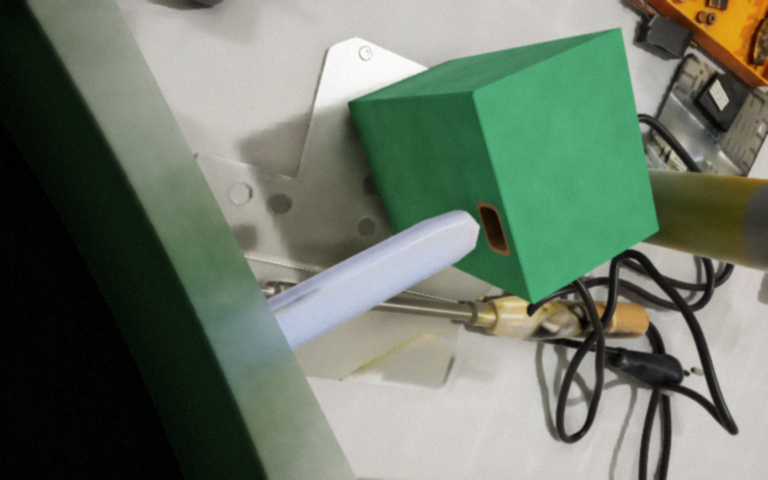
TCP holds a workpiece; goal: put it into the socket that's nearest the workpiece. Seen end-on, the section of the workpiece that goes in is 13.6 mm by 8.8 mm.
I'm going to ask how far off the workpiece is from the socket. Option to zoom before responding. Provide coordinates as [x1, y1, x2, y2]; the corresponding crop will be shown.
[290, 90, 580, 380]
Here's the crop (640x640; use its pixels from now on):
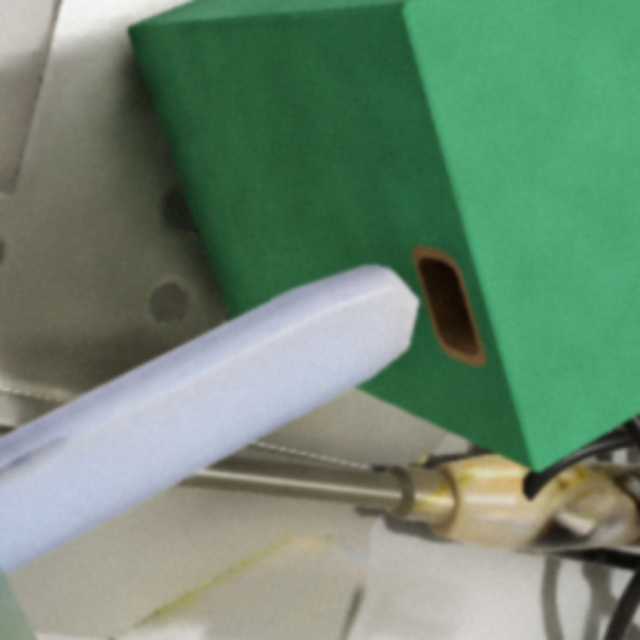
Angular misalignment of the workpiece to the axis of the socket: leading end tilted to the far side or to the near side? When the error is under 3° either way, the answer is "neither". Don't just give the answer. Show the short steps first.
If it were straight, the workpiece would be seen about 65° from end-on
It's seen about 65° from end-on
Its rear end leans 65 - 65 = 0°
Answer: neither
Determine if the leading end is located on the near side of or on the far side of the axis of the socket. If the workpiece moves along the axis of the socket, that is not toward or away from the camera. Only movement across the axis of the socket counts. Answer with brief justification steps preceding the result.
Leading end at [406, 290], socket at [448, 306]
Gap along the axis ≈ 8.4 mm
Pushed straight in, it lands at [459, 263]
Its miss has a component of 29.7 px to the near side
Scale that way ≈ 3.55 px/mm
Offset = 29.7 / 3.55 = 8.4 mm
Answer: near side
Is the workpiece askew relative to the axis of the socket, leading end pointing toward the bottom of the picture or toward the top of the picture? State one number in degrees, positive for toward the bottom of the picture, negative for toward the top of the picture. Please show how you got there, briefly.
Leading end at [406, 290]
50 mm back along its center line: [56, 475]
If it were straight, that would be at [54, 471]
The difference has a component of 4.8 px toward the bottom of the picture
At about 8.65 px/mm, that's 4.8 / 8.65 = 0.6 mm
Its rear end leans asin(0.6 / 50) = 1° that way, so its leading end points toward the top of the picture
Answer: -1
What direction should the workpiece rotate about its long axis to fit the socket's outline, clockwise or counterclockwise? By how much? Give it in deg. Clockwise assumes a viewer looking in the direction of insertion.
clockwise, 1°
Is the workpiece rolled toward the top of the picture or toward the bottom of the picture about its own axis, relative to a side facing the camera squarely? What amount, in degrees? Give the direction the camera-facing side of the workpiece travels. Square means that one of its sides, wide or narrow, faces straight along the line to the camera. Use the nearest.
down, 22°
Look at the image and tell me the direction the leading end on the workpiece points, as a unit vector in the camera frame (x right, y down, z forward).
[0.85, -0.44, 0.28]
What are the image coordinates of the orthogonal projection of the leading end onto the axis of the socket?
[397, 332]
